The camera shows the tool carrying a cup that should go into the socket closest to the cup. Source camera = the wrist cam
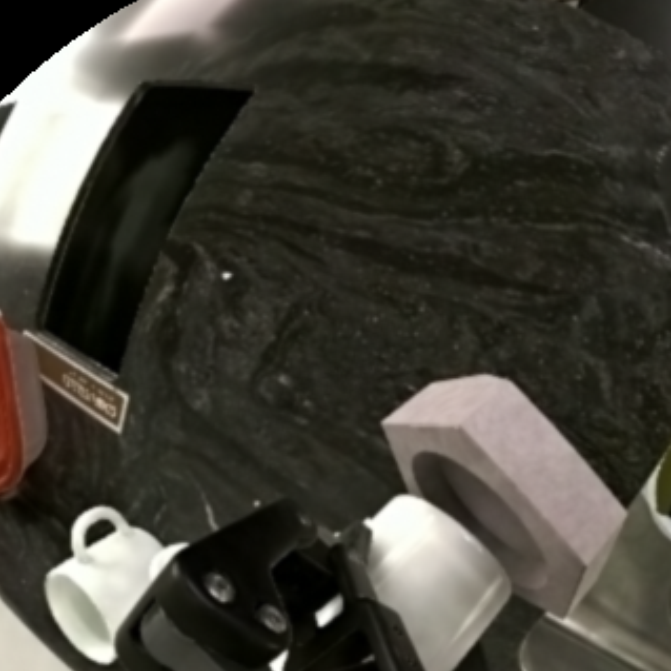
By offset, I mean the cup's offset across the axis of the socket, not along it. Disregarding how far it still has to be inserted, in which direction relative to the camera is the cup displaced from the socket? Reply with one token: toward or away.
away

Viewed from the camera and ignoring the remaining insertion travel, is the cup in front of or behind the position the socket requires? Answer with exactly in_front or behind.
behind

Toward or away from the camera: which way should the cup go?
Toward the camera

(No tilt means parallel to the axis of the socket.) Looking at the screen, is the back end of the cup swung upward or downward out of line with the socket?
downward
